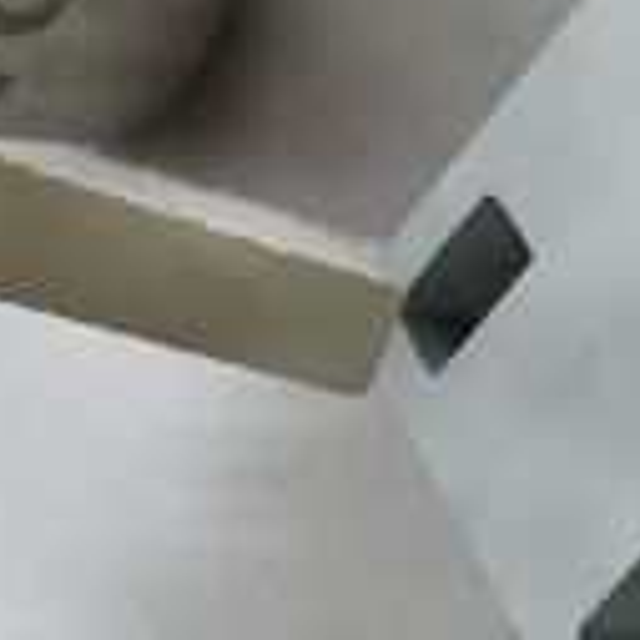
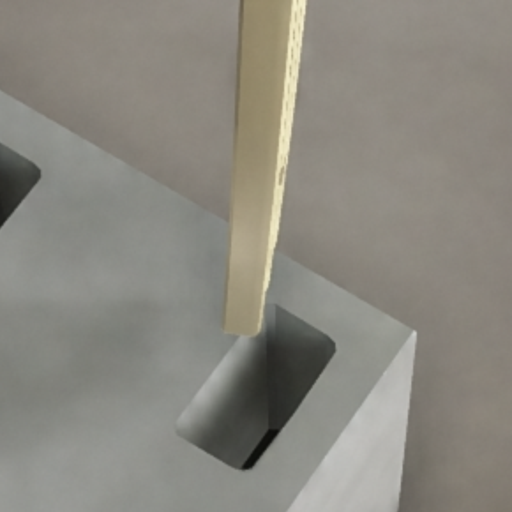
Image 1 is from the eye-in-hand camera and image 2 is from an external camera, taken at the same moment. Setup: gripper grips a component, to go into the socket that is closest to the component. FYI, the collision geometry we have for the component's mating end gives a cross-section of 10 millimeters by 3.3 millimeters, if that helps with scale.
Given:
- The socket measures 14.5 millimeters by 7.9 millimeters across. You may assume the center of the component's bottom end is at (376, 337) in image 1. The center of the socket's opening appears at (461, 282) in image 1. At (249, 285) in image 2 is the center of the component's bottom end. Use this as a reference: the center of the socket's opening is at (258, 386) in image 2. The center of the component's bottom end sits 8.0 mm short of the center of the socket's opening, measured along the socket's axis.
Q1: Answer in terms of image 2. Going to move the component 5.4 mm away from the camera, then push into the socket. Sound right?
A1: Not yet. That move goes the wrong way. Tilt the component's rear end 3 deg left and 5 deg away from the camera, pivoting on its leading end. Roll it 25 deg clockwise, as seen from its rear end. Shift the component 5.4 mm toward the camera. Then push it straight in.
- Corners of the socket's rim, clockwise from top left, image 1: (490, 184), (536, 257), (433, 381), (391, 306)
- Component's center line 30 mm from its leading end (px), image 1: (61, 244)
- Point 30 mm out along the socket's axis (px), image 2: (251, 209)
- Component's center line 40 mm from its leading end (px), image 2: (275, 46)
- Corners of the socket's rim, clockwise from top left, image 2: (267, 299), (344, 344), (247, 478), (169, 430)
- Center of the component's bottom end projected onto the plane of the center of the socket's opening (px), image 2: (251, 329)
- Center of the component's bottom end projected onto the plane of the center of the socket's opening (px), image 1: (452, 351)
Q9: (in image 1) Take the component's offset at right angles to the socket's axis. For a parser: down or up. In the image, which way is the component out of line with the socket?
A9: down
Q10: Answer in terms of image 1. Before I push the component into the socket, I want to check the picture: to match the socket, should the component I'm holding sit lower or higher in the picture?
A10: higher
